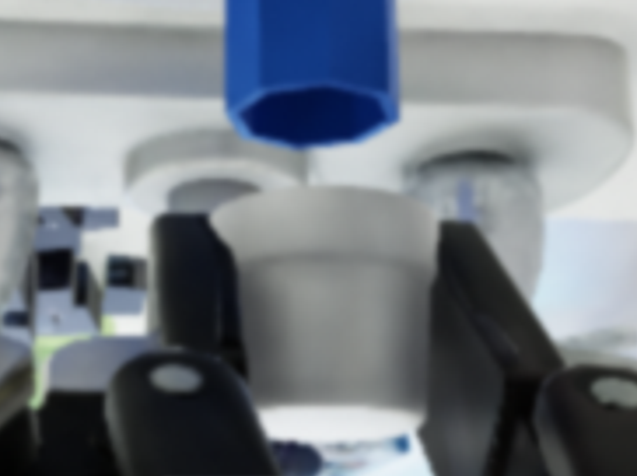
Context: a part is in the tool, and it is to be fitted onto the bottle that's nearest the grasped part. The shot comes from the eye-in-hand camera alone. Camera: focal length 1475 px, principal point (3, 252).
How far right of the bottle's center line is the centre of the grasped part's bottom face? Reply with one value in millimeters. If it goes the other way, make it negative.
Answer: 0.6
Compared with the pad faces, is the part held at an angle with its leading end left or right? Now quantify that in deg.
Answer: Right, 1 deg
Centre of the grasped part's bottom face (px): (319, 223)
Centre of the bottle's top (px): (312, 117)
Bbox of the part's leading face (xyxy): [206, 183, 437, 257]
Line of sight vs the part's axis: 71 deg
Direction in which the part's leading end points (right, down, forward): [0.05, -0.95, 0.31]
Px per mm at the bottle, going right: 8.8
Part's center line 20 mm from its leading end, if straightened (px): (323, 397)
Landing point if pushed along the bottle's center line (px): (317, 111)
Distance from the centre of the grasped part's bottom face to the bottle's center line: 1.7 mm
